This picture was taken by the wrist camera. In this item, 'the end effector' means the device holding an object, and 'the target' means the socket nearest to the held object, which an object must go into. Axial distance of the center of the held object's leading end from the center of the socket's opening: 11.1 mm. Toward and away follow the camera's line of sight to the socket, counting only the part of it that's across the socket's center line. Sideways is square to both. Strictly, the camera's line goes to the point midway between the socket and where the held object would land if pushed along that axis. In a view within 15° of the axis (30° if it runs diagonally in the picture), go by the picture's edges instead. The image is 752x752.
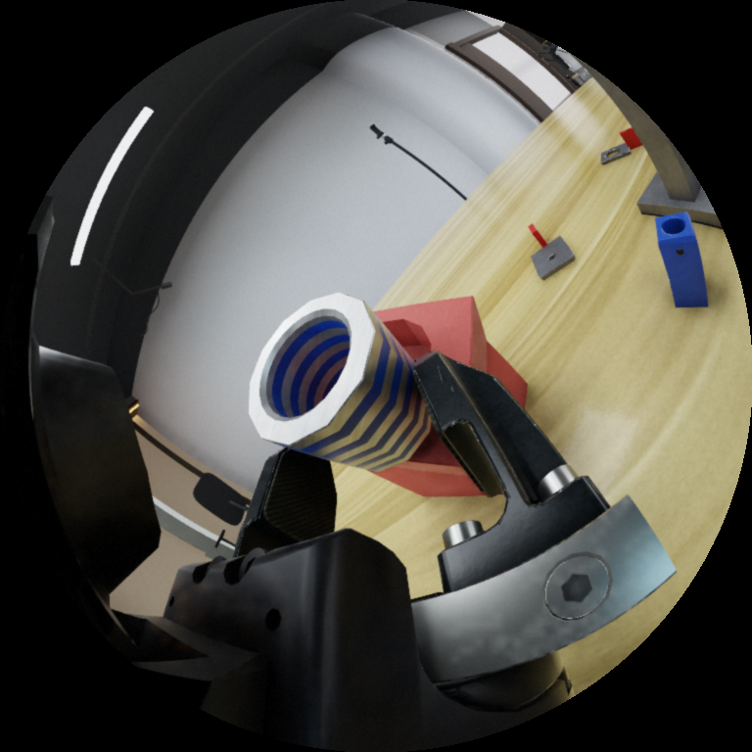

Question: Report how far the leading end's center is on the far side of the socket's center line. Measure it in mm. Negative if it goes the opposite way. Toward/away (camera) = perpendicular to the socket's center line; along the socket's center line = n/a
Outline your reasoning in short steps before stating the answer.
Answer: Leading end at x=377, y=412, socket at x=384, y=359
Gap along the axis ≈ 11.1 mm
Pushed straight in, it lands at x=390, y=420
Its miss has a component of 44.7 px nearer to the camera
Scale that way ≈ 1.73 px/mm
Offset = 44.7 / 1.73 = 25.8 mm
Answer: -25.8
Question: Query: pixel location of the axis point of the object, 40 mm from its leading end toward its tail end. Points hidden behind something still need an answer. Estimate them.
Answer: x=308, y=367
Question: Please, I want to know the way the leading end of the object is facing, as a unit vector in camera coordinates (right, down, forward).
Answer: [0.49, 0.43, 0.76]
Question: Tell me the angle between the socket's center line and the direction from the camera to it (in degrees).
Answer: 42 deg
